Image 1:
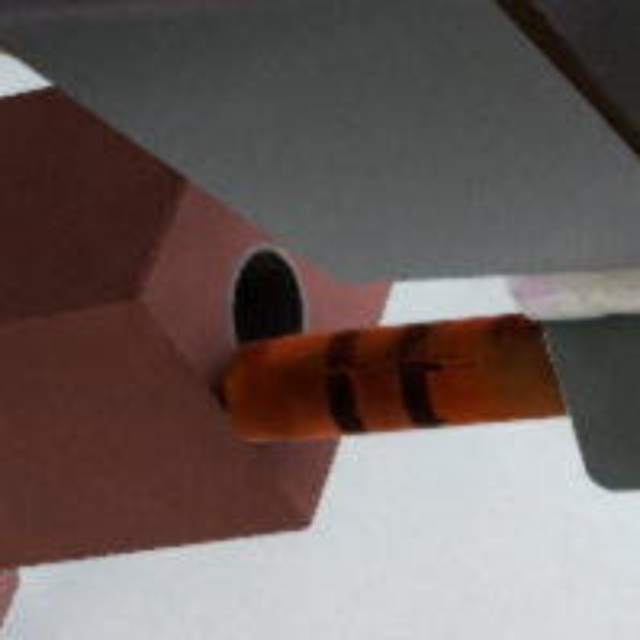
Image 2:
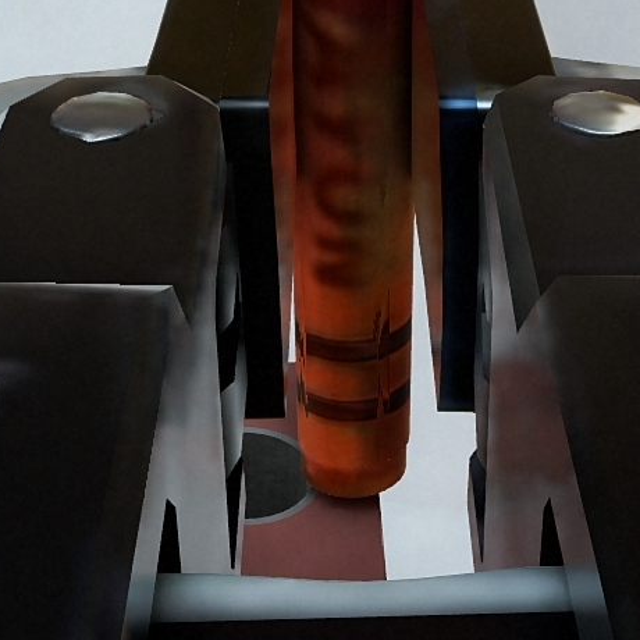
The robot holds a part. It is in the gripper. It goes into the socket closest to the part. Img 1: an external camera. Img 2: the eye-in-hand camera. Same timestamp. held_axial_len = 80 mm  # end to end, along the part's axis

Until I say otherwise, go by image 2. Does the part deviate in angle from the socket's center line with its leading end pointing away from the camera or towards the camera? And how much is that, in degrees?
Towards, 7°
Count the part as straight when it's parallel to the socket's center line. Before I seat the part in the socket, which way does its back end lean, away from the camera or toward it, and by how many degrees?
Away from the camera, by 7 degrees.
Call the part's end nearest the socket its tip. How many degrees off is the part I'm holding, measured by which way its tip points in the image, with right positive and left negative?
4°
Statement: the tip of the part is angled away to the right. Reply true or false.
true
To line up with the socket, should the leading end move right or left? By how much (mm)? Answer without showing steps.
Left, 10 mm
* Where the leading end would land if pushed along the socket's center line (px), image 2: (353, 479)
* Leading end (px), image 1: (243, 392)
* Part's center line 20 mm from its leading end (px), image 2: (352, 295)
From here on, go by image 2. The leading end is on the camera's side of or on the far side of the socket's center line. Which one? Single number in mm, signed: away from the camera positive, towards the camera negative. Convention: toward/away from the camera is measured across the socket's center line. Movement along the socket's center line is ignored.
0
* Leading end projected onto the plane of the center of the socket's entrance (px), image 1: (233, 394)
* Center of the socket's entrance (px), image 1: (268, 314)
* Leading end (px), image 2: (354, 472)
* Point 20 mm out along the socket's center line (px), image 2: (247, 318)
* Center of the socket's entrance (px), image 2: (244, 474)
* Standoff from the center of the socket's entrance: 1 mm
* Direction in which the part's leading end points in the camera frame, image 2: [-0.01, 0.81, 0.58]
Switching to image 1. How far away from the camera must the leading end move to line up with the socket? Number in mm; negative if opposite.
8
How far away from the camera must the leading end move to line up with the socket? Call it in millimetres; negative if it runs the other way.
8
